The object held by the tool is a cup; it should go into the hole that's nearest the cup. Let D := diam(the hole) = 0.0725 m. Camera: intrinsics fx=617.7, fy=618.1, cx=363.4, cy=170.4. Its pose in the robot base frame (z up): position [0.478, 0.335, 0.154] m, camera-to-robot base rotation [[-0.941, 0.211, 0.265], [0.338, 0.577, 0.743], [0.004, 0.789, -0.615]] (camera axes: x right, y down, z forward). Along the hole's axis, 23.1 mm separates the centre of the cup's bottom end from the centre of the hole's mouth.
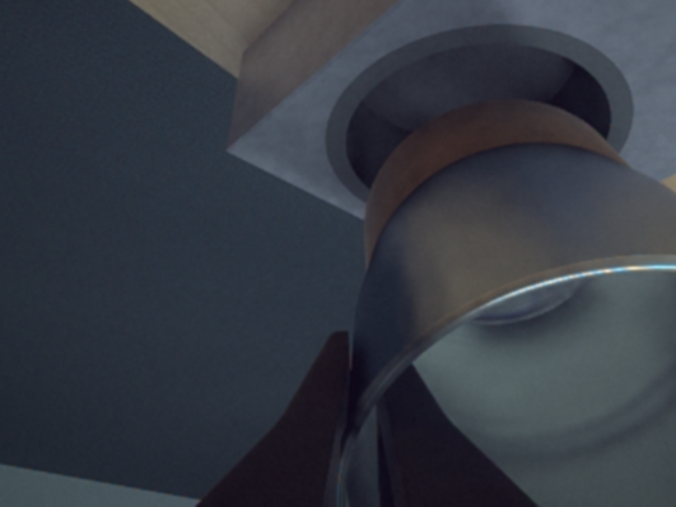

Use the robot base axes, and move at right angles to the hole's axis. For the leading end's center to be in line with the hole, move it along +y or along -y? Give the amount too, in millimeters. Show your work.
Move right ≈ -2.0 mm, along [-0.99, 0.10, 0.00]
Move farther from the camera ≈ -6.3 mm, along [0.10, 0.99, 0.00]
y: -2.0 × 0.1 + -6.3 × 0.99 = -6.4 mm
Final answer: -y, 6.4 mm
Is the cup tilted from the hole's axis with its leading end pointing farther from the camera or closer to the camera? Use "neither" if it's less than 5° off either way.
Farther
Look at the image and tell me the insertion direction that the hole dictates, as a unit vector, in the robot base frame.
[0.00, 0.00, -1.00]
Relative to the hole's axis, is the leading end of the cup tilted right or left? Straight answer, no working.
Left
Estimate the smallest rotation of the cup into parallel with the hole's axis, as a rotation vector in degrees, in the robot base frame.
[-27, 10, 0]
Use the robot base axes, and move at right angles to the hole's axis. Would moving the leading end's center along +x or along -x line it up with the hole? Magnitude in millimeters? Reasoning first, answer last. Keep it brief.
Move right ≈ -2.0 mm, along [-0.99, 0.10, 0.00]
Move farther from the camera ≈ -6.3 mm, along [0.10, 0.99, 0.00]
x: -2.0 × -0.99 + -6.3 × 0.1 = 1.4 mm
Final answer: +x, 1.4 mm
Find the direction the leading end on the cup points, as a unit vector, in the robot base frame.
[0.16, 0.46, -0.88]
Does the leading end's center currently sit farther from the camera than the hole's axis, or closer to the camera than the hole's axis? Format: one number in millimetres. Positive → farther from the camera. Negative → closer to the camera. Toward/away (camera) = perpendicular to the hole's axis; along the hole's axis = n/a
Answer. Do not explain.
+6.3
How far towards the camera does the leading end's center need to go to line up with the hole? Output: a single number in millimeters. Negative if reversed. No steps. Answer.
+6.3
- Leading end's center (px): (495, 224)
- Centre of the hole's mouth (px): (475, 144)
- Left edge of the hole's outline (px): (349, 164)
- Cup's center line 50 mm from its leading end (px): (547, 350)
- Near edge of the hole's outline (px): (459, 47)
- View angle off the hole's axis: 50°
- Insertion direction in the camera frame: [0.00, -0.79, 0.61]
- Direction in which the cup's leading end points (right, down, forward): [0.00, -0.39, 0.92]
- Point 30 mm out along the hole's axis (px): (489, 236)
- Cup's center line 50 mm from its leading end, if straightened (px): (526, 422)
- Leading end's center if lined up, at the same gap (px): (485, 213)
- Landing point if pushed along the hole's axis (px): (484, 157)
